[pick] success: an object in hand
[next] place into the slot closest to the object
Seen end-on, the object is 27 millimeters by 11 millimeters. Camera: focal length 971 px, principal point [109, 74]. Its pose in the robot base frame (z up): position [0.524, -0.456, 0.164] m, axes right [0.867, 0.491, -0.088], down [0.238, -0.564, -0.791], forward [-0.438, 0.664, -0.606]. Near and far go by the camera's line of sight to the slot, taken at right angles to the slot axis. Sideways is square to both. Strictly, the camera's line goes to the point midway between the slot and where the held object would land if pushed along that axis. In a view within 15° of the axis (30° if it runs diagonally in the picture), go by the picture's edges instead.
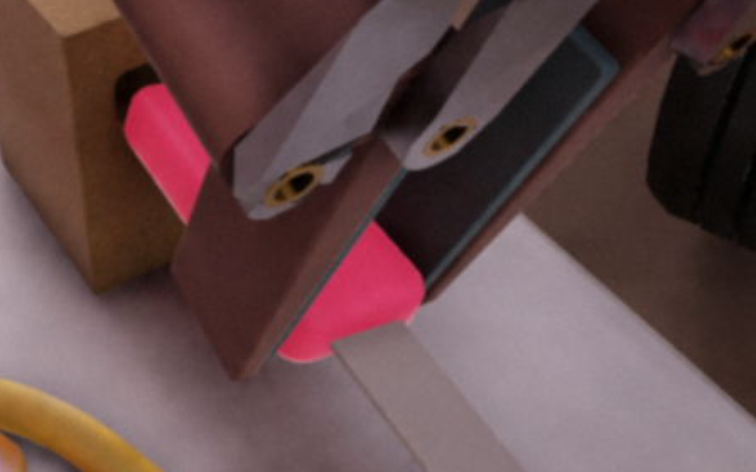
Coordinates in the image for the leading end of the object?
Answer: [179, 97]

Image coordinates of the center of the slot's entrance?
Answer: [180, 76]

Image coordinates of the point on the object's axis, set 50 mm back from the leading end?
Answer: [334, 292]

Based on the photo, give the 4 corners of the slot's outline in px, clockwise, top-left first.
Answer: [112, 76], [242, 25], [242, 77], [117, 128]

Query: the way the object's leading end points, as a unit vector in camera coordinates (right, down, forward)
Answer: [-0.44, -0.60, 0.67]

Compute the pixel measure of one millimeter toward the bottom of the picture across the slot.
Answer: 5.2

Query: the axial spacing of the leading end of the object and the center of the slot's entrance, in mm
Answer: 1 mm

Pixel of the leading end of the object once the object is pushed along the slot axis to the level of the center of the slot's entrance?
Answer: [175, 93]

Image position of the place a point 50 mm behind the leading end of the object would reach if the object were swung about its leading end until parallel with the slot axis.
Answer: [349, 265]

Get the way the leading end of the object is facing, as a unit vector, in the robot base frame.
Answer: [-0.82, 0.56, 0.11]

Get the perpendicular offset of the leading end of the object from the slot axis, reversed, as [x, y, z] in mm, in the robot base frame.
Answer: [0.7, 1.1, 3.6]

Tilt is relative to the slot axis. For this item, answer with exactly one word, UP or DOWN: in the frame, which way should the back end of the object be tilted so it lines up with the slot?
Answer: UP

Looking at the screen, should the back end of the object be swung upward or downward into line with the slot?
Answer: upward

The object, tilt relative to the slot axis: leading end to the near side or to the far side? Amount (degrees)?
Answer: near side, 3.9 degrees

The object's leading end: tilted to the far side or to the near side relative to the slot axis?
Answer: near side

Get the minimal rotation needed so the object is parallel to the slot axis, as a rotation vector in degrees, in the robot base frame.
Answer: [-3, -5, 3]

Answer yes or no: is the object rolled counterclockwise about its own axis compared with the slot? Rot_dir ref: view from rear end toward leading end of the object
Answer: no

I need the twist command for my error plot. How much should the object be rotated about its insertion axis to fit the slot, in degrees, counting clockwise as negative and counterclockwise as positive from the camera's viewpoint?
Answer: 15.3°

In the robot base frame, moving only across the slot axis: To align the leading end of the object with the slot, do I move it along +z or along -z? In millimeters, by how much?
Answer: +z, 4 mm

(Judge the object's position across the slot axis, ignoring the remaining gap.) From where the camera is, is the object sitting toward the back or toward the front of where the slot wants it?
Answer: back

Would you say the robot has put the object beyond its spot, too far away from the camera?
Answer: Yes
